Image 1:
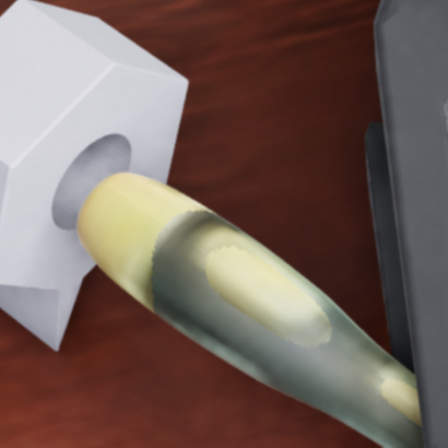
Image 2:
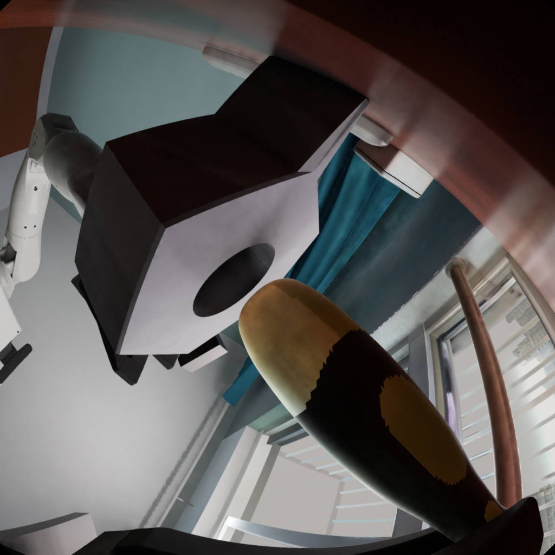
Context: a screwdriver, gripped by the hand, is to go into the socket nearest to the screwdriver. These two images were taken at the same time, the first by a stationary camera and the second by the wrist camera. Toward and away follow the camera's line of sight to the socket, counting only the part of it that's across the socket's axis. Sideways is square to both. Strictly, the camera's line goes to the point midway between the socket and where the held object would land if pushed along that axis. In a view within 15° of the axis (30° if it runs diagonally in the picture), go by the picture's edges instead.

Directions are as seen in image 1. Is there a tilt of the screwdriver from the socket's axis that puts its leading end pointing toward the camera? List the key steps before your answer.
If it were straight, the screwdriver would be seen about 61° from end-on
It's seen about 67° from end-on
Its tail end leans 67 - 61 = 6° away from the camera, so its leading end points toward the camera
=> yes
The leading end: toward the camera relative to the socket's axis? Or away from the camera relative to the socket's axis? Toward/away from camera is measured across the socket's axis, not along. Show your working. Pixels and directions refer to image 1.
Image 1: leading end at [94, 200], socket at [91, 182]
Image 2: leading end at [260, 297], socket at [236, 282]
Let g be the gap along the axis, d the offset away from image 1's camera, and s the offset downward in image 1
s ≈ 2.4 mm
In image 1 it looks 2.2 mm out along the axis: 0.87 g + 0.49 d = 2.2
In image 2 it looks 5.5 mm out along the axis: 0.93 g - 0.36 d + 0.06 s = 5.5
Solving: g = 4.4 mm, d = -3.4 mm
=> toward
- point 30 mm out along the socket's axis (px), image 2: [342, 399]
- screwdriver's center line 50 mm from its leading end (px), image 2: [427, 474]
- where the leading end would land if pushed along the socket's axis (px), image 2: [246, 281]
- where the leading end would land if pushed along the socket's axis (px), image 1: [76, 187]
